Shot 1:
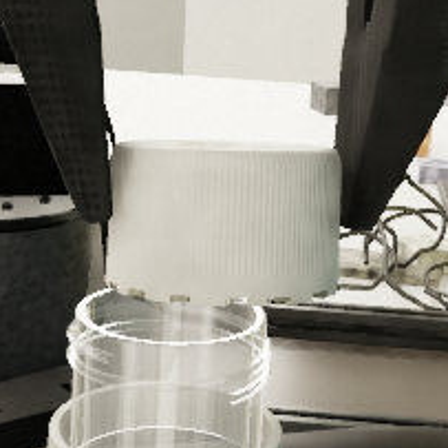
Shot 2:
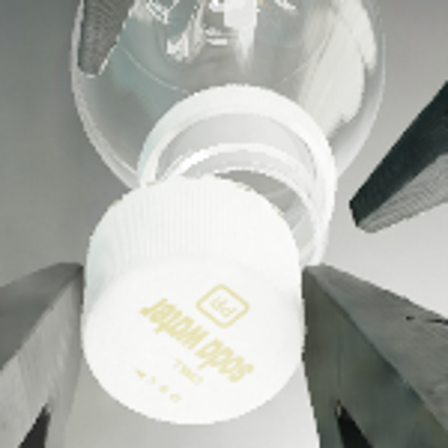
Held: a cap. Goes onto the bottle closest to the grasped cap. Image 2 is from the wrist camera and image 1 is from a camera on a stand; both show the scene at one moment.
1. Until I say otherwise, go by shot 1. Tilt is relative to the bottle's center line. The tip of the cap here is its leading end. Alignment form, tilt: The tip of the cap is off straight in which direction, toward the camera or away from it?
The tip is off straight by 9° toward the camera.
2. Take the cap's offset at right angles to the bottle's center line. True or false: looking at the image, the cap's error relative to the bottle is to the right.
True
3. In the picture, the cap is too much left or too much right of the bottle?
Too much right
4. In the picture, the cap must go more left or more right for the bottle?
More left
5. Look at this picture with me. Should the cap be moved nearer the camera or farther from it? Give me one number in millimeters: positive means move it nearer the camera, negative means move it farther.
+4 mm
